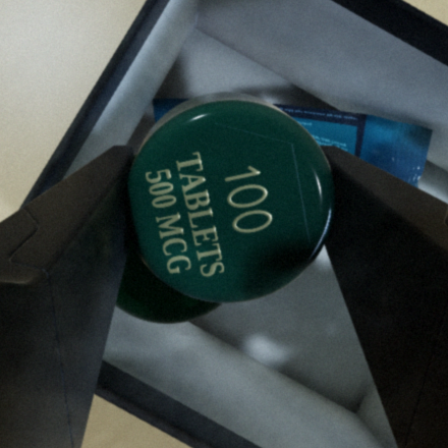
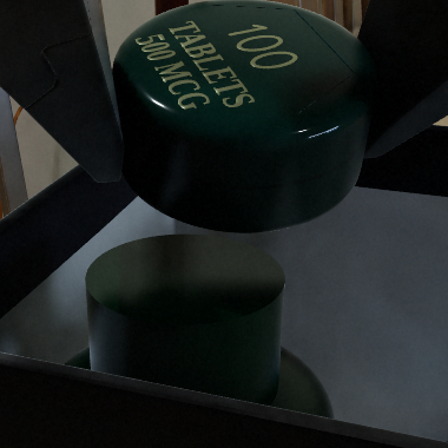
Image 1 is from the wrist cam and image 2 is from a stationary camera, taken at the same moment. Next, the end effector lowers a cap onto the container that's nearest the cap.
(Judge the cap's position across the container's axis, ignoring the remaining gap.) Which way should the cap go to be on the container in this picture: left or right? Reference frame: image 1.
left
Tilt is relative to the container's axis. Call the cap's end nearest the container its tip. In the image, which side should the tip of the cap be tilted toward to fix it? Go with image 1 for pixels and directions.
Left
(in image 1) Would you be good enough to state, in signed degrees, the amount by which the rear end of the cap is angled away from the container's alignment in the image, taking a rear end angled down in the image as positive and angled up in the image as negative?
+17°
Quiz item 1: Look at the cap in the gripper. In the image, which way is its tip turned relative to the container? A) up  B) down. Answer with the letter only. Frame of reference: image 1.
A
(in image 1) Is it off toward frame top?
Yes
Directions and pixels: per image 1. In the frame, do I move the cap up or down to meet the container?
down
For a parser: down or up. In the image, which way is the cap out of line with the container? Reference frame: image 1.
up
